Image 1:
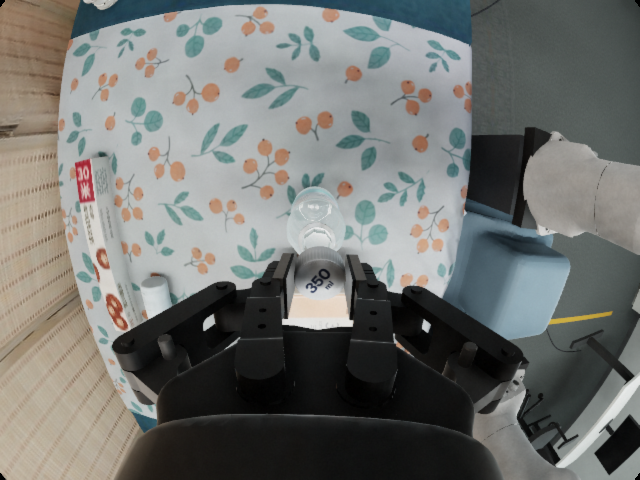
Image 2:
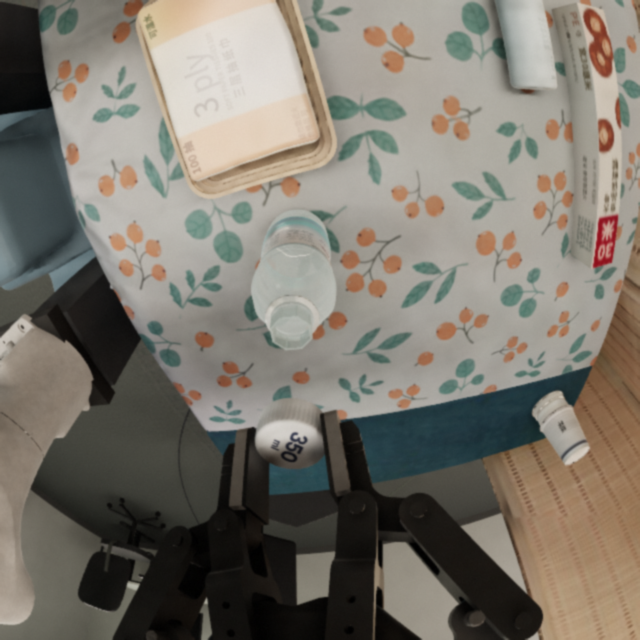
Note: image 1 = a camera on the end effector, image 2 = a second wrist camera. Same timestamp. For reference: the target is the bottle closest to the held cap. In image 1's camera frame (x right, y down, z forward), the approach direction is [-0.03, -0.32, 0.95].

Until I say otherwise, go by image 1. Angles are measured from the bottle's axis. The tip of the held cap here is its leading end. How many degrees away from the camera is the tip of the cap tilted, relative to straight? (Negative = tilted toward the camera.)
-10°

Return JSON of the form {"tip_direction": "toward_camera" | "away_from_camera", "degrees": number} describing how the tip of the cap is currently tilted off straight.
{"tip_direction": "toward_camera", "degrees": 10}

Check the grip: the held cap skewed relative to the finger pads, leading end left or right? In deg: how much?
3 deg left

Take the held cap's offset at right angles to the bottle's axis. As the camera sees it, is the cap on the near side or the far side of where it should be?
the near side
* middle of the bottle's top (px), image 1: [317, 246]
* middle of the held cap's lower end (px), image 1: [319, 267]
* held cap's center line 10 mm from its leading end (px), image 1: [319, 276]
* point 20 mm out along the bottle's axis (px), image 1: [317, 255]
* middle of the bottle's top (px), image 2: [291, 333]
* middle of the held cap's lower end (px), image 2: [293, 423]
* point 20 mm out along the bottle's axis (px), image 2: [290, 357]
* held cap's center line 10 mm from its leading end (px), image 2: [291, 440]
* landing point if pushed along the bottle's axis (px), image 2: [295, 343]
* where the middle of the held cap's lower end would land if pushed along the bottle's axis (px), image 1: [317, 238]
